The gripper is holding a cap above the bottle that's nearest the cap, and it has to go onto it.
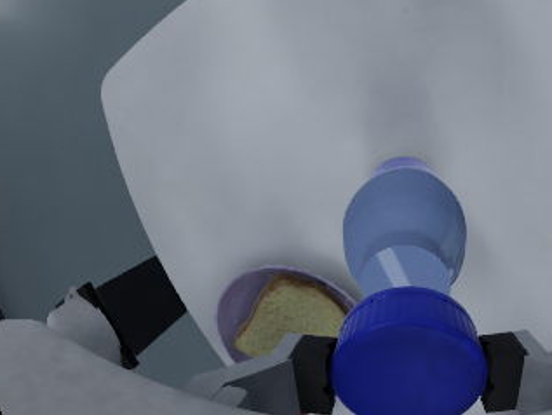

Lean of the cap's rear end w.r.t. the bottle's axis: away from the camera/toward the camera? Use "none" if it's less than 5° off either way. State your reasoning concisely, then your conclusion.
If it were straight, the cap would be seen about 38° from end-on
It's seen about 35° from end-on
Its rear end leans 38 - 35 = 3° toward the camera, so its leading end points away from the camera
So: none
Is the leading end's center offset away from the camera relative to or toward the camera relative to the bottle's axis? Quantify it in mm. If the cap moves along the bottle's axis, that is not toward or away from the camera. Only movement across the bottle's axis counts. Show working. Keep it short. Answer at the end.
Leading end at (408, 345), bottle at (406, 286)
Gap along the axis ≈ 32.3 mm
Pushed straight on, it lands at (406, 295)
Its miss has a component of 8.6 px away from the camera
Scale that way ≈ 2.27 px/mm
Offset = 8.6 / 2.27 = 3.8 mm
So: away, 3.8 mm
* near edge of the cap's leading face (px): (405, 285)
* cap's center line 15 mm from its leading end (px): (408, 377)
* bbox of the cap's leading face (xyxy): [340, 285, 476, 392]
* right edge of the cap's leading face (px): (476, 341)
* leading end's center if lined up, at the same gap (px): (408, 335)
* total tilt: 2°
